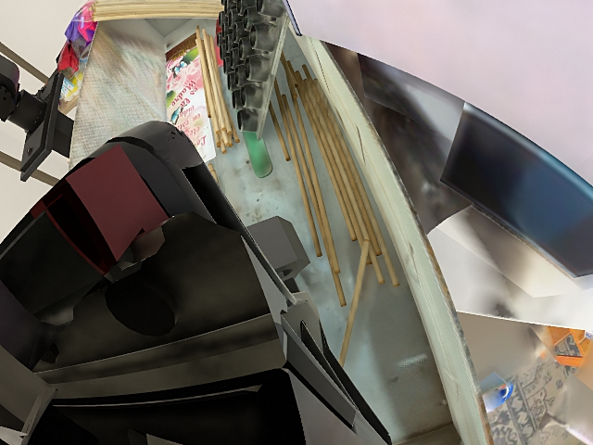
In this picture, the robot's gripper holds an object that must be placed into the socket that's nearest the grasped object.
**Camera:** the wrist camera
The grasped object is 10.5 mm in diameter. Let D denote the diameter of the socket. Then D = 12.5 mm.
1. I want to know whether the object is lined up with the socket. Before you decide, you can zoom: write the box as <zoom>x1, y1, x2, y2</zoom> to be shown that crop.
<zoom>210, 230, 310, 330</zoom>
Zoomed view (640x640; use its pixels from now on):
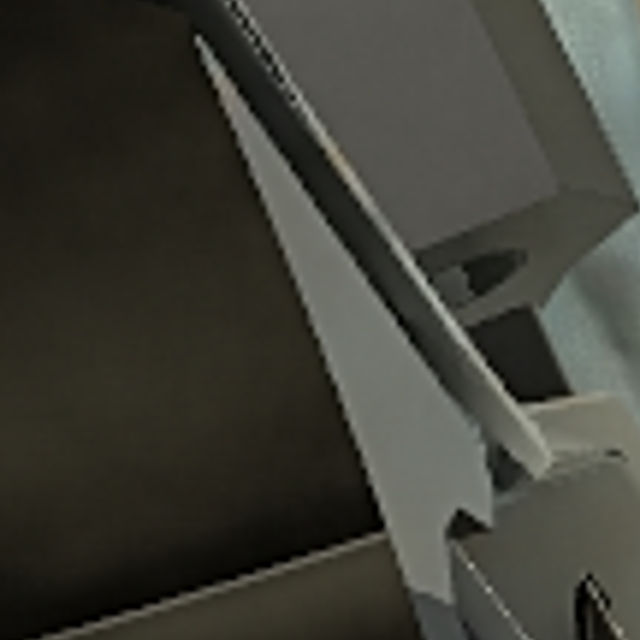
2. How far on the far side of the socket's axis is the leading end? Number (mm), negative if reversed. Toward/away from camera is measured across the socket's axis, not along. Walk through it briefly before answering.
Leading end at (467, 333), socket at (445, 291)
Gap along the axis ≈ 5.6 mm
Pushed straight in, it lands at (435, 263)
Its miss has a component of 29.2 px to the near side
Scale that way ≈ 3.29 px/mm
Offset = 29.2 / 3.29 = 8.9 mm
Answer: -8.9
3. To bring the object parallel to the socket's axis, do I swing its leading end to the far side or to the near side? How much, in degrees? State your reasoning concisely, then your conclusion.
If it were straight, the object would be seen about 78° from end-on
It's seen about 86° from end-on
Its back end leans 86 - 78 = 8° to the far side, so its leading end points to the near side
Answer: 8 degrees to the far side
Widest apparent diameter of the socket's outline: 162 px
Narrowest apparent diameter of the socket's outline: 38 px
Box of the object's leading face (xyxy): [400, 302, 534, 364]
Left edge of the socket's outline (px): (371, 324)
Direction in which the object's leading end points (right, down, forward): [-0.42, -0.88, 0.23]
